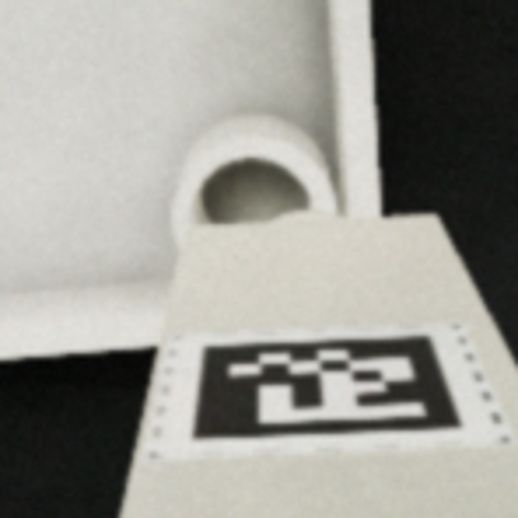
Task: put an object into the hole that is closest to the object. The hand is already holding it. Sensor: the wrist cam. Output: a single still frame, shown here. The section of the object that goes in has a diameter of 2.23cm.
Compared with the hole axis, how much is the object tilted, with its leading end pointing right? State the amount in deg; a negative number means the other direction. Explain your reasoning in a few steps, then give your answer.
Leading end at (307, 277)
50 mm back along its center line: (324, 416)
If it were straight, that would be at (324, 417)
The difference has a component of 0.6 px left
At about 9.54 px/mm, that's 0.6 / 9.54 = 0.1 mm
Its tail end leans asin(0.1 / 50) = 0° that way
Answer: 0
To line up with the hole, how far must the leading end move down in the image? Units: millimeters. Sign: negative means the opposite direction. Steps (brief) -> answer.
Leading end at (307, 277), hole at (252, 219)
Gap along the axis ≈ 69.4 mm
Pushed straight in, it lands at (295, 171)
Its miss has a component of 47.4 px up in the image
Scale that way ≈ 5.03 px/mm
Offset = 47.4 / 5.03 = 9.4 mm
Answer: 9.4
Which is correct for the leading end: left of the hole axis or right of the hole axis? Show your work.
Leading end at (307, 277), hole at (252, 219)
Gap along the axis ≈ 69.4 mm
Pushed straight in, it lands at (295, 171)
Its miss has a component of 43.1 px right
Scale that way ≈ 5.12 px/mm
Offset = 43.1 / 5.12 = 8.4 mm
Answer: Right
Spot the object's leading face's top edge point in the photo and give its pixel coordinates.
(308, 207)
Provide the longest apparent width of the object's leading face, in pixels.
142
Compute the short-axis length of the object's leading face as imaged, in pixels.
135
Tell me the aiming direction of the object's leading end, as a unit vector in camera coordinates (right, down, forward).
[-0.01, -0.37, 0.93]
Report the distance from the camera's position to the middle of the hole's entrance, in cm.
24.7 cm
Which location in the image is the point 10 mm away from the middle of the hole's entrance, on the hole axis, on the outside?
(251, 232)
